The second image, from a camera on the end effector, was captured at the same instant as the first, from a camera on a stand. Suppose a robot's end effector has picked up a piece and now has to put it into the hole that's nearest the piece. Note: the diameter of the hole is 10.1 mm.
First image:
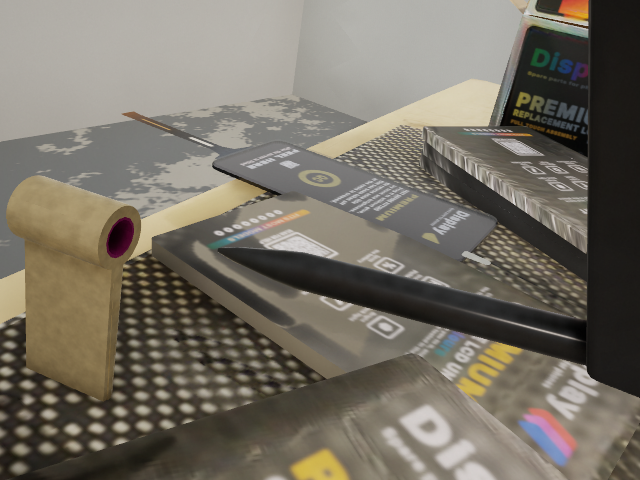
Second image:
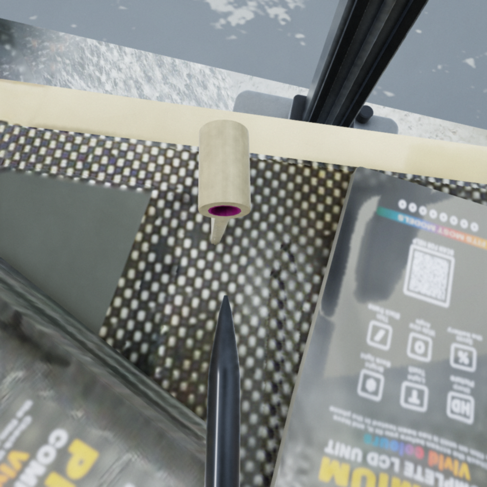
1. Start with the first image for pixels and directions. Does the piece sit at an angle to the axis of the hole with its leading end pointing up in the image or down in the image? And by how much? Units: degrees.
3.9° down
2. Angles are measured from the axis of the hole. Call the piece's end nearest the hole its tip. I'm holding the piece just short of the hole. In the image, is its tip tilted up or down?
Down
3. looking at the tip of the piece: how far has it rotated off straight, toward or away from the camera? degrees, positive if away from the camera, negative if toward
+4.5°
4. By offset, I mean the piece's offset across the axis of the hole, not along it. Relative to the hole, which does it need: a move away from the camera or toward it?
away
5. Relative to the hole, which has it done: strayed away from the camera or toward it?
toward
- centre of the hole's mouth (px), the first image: x=120, y=237
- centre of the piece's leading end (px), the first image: x=218, y=250
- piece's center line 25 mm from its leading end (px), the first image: x=309, y=273
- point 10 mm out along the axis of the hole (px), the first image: x=151, y=248
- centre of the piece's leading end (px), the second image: x=225, y=295
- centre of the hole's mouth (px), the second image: x=224, y=211
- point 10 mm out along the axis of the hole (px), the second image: x=224, y=238
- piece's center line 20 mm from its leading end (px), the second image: x=224, y=364
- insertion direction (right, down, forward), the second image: [-0.02, -0.97, 0.22]
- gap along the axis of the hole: 29.6 mm
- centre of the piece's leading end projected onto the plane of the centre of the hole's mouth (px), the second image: x=225, y=205
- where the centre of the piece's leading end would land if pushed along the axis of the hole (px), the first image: x=121, y=216
